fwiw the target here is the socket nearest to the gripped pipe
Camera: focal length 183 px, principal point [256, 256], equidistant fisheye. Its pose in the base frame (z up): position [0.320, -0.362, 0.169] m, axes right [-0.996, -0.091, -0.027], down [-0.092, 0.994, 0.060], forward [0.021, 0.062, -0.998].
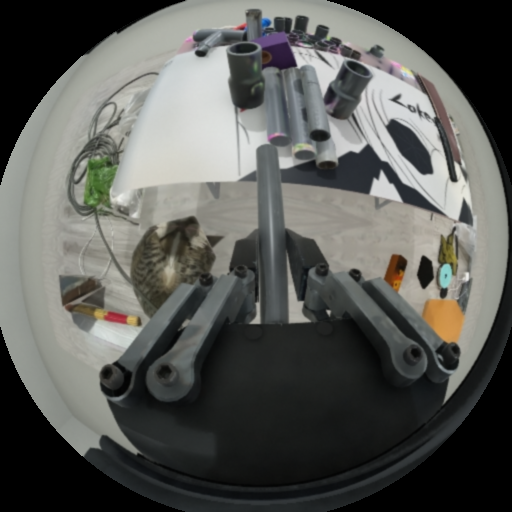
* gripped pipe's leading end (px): [266, 151]
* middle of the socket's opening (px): [262, 57]
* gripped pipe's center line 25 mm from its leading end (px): [268, 172]
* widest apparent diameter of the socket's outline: 16 px
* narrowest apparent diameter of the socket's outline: 11 px
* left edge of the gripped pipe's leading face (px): [255, 151]
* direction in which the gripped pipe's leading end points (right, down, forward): [-0.02, -0.98, 0.19]
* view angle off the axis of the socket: 31°
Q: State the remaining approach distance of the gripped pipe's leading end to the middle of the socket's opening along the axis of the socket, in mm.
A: Can't tell exactly from this far: probably 151 to 180 mm. A closer look would help.
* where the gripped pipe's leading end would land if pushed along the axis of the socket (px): [262, 58]
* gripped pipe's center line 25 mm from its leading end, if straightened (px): [267, 176]
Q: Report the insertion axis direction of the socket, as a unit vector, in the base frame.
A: [0.10, -0.99, 0.00]
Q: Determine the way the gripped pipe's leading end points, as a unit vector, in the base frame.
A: [0.12, -0.96, -0.25]
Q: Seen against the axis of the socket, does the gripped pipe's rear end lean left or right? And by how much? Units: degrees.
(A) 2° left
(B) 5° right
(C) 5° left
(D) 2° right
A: D
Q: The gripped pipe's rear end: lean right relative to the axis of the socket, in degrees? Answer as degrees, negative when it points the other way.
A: 2
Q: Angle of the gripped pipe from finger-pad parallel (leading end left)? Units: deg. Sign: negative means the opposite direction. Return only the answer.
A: 0
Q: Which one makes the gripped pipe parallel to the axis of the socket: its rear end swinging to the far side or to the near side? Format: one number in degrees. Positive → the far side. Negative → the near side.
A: 14
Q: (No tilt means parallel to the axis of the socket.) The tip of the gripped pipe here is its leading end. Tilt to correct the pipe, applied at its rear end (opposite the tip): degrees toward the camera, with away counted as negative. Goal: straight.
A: -14°
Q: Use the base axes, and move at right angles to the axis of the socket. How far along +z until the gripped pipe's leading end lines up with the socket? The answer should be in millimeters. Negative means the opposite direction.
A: 1.1
